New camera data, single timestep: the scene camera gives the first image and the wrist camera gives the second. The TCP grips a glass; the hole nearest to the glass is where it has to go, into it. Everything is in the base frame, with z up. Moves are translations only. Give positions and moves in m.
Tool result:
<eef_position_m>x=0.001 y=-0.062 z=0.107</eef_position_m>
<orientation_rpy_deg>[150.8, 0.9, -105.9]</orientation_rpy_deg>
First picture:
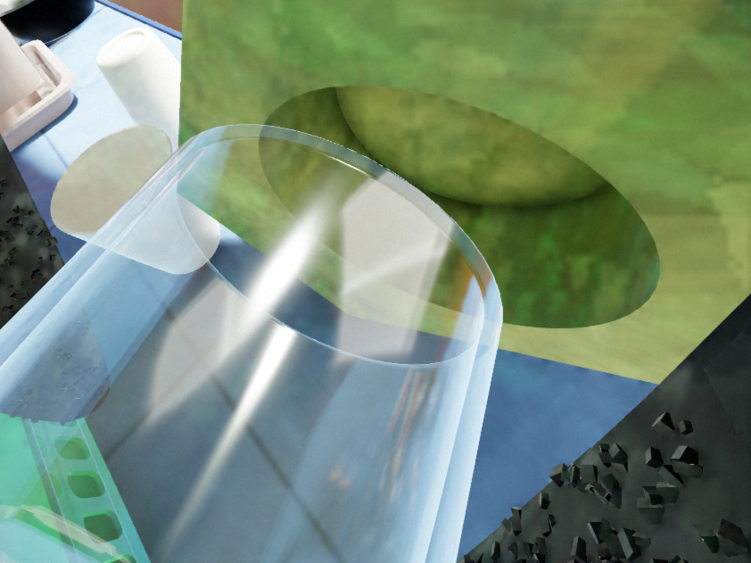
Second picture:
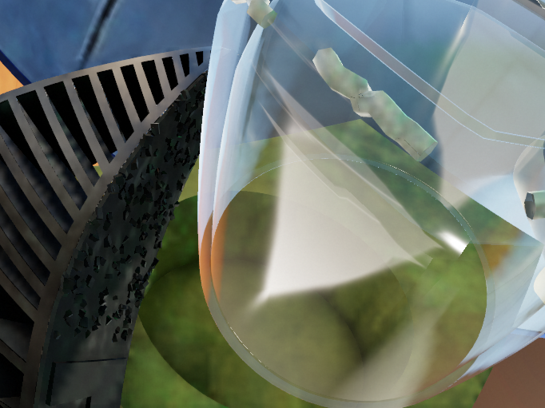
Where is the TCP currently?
x=0.001 y=-0.062 z=0.107
